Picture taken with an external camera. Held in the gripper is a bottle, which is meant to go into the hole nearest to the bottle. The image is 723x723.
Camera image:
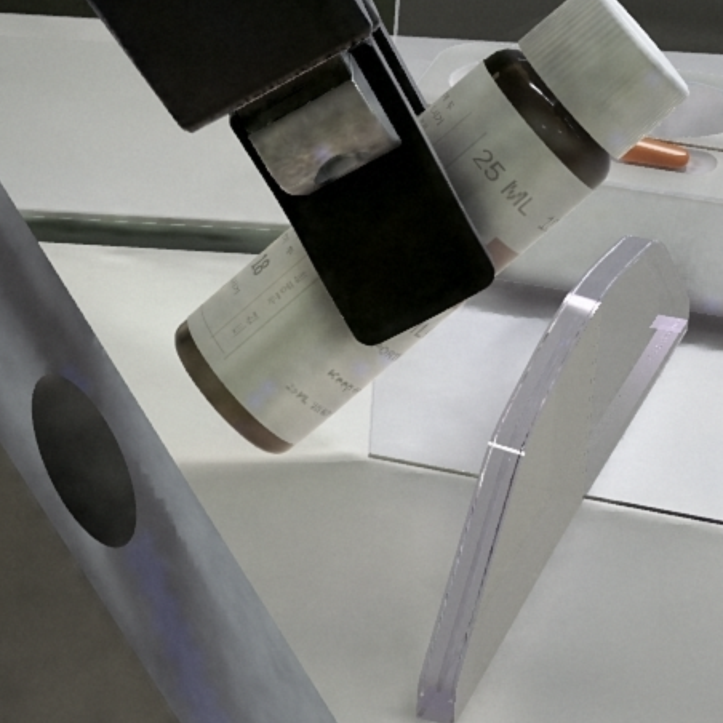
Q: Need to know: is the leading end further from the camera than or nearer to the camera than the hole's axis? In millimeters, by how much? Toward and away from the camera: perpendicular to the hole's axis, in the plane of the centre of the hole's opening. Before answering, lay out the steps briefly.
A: Leading end at x=224, y=396, hole at x=84, y=460
Gap along the axis ≈ 21.0 mm
Pushed straight in, it lands at x=100, y=453
Its miss has a component of 17.4 px further from the camera
Scale that way ≈ 2.82 px/mm
Offset = 17.4 / 2.82 = 6.2 mm
So: 6.2 mm further

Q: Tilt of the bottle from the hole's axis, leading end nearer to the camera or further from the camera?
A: nearer

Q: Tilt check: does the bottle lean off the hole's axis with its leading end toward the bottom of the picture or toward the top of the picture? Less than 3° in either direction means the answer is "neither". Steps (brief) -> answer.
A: Leading end at x=224, y=396
50 mm back along its center line: x=490, y=167
If it were straight, that would be at x=535, y=254
The difference has a component of 98.6 px toward the top of the picture
At about 7.25 px/mm, that's 98.6 / 7.25 = 13.6 mm
Its back end leans asin(13.6 / 50) = 16° that way, so its leading end points toward the bottom of the picture
So: down

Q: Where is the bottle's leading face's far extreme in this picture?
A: x=244, y=390

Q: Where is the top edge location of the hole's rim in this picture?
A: x=45, y=374

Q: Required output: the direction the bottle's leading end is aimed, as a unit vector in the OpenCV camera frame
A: [-0.75, 0.64, 0.18]

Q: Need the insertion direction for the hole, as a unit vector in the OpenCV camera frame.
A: [-0.87, 0.39, 0.30]

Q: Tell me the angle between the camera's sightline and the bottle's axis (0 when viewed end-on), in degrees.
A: 77
